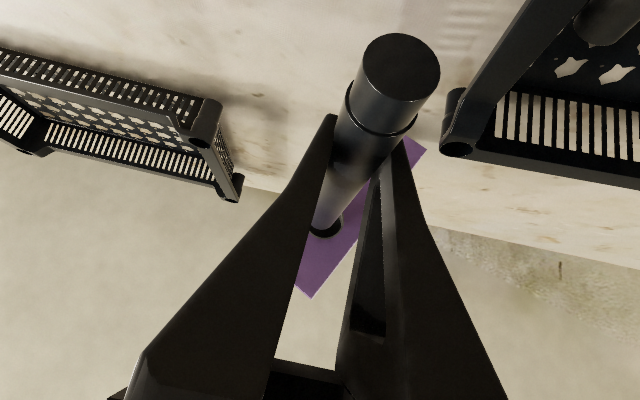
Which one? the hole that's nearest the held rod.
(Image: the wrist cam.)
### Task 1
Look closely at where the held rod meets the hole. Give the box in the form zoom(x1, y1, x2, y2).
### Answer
zoom(260, 160, 360, 260)
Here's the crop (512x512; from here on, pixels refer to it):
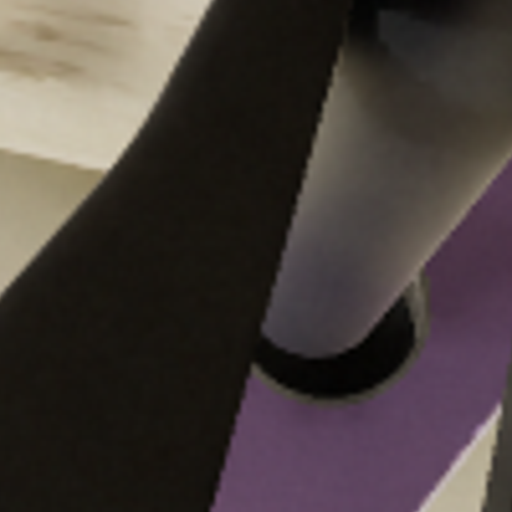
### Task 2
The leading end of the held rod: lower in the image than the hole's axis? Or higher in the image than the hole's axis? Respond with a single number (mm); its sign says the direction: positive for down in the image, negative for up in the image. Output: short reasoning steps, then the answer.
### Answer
Leading end at [314, 285], hole at [329, 305]
Gap along the axis ≈ 6.3 mm
Pushed straight in, it lands at [314, 299]
Its miss has a component of 6.1 px up in the image
Scale that way ≈ 7.82 px/mm
Offset = 6.1 / 7.82 = 0.8 mm
Final answer: -0.8
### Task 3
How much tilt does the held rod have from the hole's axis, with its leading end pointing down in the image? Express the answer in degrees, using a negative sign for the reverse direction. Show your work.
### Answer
Leading end at [314, 285]
50 mm back along its center line: [376, 170]
If it were straight, that would be at [312, 140]
The difference has a component of 28.0 px down in the image
At about 10.45 px/mm, that's 28.0 / 10.45 = 2.7 mm
Its rear end leans asin(2.7 / 50) = 3° that way, so its leading end points up in the image
Final answer: -3
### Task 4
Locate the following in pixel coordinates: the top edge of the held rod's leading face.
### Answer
[314, 215]
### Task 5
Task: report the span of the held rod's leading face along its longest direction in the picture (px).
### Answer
144
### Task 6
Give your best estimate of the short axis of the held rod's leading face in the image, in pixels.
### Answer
139
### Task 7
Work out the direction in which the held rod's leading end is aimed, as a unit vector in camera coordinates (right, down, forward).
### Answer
[-0.11, 0.26, 0.96]
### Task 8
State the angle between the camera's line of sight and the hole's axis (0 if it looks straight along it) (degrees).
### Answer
14
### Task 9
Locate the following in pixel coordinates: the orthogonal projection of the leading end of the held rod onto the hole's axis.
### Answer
[329, 292]
